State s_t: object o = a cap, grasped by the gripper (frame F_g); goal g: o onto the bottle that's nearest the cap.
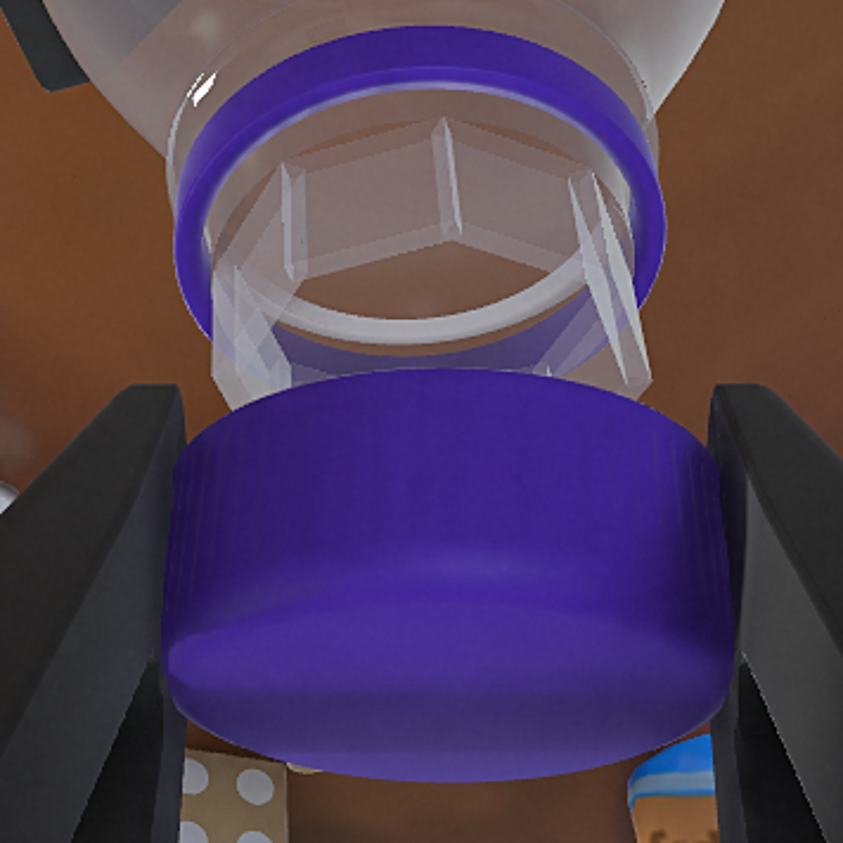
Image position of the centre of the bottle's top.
[433, 380]

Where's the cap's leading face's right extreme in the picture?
[720, 489]

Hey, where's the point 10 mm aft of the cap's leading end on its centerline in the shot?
[445, 673]

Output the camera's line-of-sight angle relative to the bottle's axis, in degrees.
49

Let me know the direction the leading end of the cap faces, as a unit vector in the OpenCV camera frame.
[0.02, -0.82, 0.57]

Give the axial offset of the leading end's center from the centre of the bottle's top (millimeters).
6

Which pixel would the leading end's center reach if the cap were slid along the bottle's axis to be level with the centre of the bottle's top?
[435, 404]

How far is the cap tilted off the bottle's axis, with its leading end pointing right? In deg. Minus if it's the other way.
4

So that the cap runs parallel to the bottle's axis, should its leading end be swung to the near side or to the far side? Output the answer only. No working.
Far side

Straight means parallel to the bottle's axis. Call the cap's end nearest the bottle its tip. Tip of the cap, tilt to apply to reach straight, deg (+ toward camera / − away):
-13°

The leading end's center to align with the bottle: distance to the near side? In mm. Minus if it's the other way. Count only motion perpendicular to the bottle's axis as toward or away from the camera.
2

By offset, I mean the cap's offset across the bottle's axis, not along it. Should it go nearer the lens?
Yes
